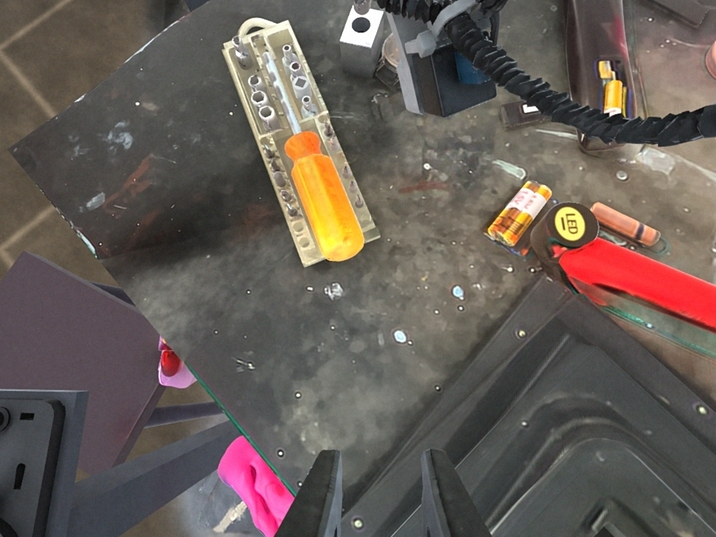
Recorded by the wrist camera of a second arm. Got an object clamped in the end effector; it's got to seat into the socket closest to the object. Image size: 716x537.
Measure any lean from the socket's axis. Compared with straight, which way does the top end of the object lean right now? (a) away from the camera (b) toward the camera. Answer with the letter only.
b
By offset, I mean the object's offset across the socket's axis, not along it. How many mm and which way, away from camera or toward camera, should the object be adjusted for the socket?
2.8 mm away from the camera.
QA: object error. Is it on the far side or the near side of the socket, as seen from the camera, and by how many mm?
Near side, 2.8 mm
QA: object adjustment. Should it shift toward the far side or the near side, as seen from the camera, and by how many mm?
Far side, 2.8 mm
